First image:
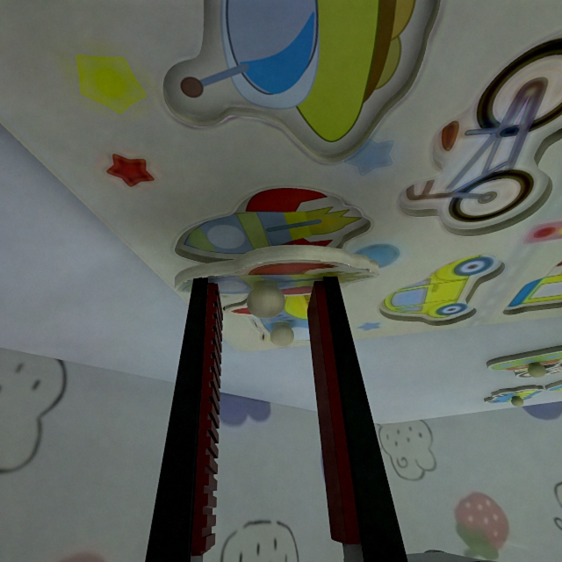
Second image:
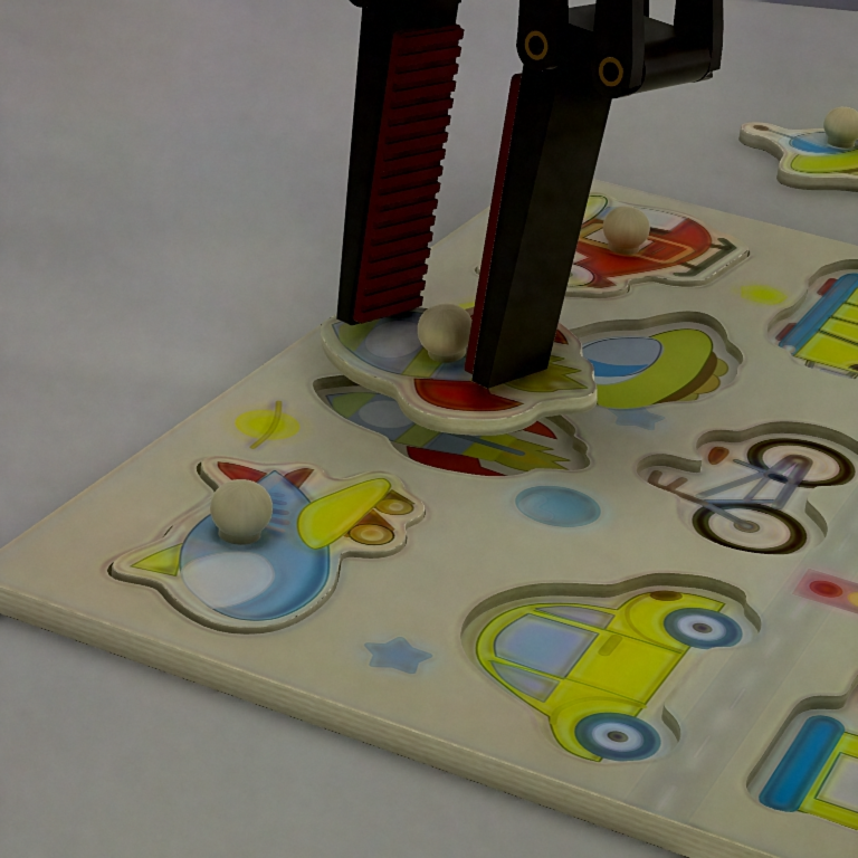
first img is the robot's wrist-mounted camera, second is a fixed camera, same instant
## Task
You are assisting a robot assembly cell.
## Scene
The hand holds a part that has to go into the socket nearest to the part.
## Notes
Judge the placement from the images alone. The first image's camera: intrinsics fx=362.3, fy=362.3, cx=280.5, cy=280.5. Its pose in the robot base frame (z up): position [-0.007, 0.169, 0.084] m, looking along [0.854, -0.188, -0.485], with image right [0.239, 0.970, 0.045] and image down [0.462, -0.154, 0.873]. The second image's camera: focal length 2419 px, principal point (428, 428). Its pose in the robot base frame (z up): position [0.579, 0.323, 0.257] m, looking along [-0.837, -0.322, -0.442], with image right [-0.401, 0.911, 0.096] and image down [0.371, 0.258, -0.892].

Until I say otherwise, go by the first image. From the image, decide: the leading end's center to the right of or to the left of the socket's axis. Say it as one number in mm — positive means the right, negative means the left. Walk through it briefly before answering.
Leading end at (274, 269), socket at (271, 237)
Gap along the axis ≈ 13.8 mm
Pushed straight in, it lands at (272, 237)
Its miss has a component of 1.6 px to the right
Scale that way ≈ 2.76 px/mm
Offset = 1.6 / 2.76 = 0.6 mm
=> +0.6

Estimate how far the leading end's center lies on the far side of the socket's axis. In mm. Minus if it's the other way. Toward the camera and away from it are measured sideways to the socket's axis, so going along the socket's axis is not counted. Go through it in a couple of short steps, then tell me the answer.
The first image: leading end at (274, 269), socket at (271, 237)
The second image: leading end at (461, 369), socket at (453, 421)
Let g be the gap along the axis, d the offset away from the first image's camera, and s the offset to the right in the first image
s ≈ 0.6 mm
In the first image it looks 11.2 mm out along the axis: 0.81 g + 0.59 d = 11.2
In the second image it looks 12.2 mm out along the axis: 0.9 g - 0.36 d - 0.25 s = 12.2
Solving: g = 13.8 mm, d = 0.1 mm
=> +0.1

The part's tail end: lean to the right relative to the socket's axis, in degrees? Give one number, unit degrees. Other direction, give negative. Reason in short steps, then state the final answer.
Leading end at (274, 269)
10 mm back along its center line: (274, 298)
If it were straight, that would be at (275, 295)
The difference has a component of 0.3 px to the left
At about 3.0 px/mm, that's 0.3 / 3.0 = 0.1 mm
Its tail end leans asin(0.1 / 10) = 1° that way, so its leading end points to the right
=> -1

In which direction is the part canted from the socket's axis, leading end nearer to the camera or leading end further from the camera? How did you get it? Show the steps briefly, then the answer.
If it were straight, the part would be seen about 59° from end-on
It's seen about 73° from end-on
Its tail end leans 73 - 59 = 14° further from the camera, so its leading end points nearer to the camera
=> nearer
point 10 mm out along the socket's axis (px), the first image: (271, 260)
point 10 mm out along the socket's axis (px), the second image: (457, 383)
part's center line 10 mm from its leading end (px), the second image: (458, 334)
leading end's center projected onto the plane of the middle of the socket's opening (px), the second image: (455, 422)

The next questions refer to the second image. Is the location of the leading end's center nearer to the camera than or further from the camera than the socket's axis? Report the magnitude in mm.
0.4 mm nearer
